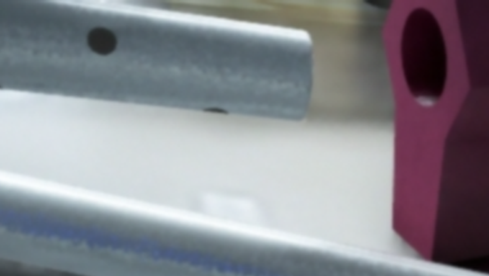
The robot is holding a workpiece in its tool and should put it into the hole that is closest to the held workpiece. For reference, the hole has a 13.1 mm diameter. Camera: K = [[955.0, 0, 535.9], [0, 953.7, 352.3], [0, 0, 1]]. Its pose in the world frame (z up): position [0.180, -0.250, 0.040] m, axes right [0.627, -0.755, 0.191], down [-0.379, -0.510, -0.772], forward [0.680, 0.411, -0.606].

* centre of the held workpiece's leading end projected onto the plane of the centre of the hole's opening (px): (431, 69)
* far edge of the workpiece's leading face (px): (298, 79)

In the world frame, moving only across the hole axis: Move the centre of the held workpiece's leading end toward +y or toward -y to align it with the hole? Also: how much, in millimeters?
+y, 2 mm
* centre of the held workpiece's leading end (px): (306, 77)
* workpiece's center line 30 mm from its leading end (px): (40, 43)

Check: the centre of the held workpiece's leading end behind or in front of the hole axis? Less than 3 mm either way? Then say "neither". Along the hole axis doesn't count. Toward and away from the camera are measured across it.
neither

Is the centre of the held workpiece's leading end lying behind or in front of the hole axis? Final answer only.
in front

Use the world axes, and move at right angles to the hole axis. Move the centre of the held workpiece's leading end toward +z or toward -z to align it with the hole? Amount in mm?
+z, 1 mm

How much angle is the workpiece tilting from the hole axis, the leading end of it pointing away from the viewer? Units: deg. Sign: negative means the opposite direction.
-12

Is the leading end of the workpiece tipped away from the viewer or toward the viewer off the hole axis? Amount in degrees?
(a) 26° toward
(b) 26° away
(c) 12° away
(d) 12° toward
d
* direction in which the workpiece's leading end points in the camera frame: [0.92, 0.01, 0.40]
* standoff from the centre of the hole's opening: 18 mm
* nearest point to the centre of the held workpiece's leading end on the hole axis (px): (298, 64)

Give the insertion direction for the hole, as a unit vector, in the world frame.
[0.96, -0.29, 0.00]

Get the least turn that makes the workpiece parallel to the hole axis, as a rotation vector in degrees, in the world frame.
[-1, -4, 15]
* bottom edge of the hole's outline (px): (427, 106)
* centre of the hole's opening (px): (423, 57)

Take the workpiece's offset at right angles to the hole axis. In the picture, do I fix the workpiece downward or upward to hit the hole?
Fix it upward in the picture.

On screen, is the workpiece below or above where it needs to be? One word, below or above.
below

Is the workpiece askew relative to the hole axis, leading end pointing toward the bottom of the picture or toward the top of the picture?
down

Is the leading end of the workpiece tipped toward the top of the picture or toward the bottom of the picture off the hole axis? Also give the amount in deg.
down, 11°

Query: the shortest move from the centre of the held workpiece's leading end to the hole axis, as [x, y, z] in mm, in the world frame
[0.7, 2.4, 0.5]
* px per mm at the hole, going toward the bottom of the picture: 7.6
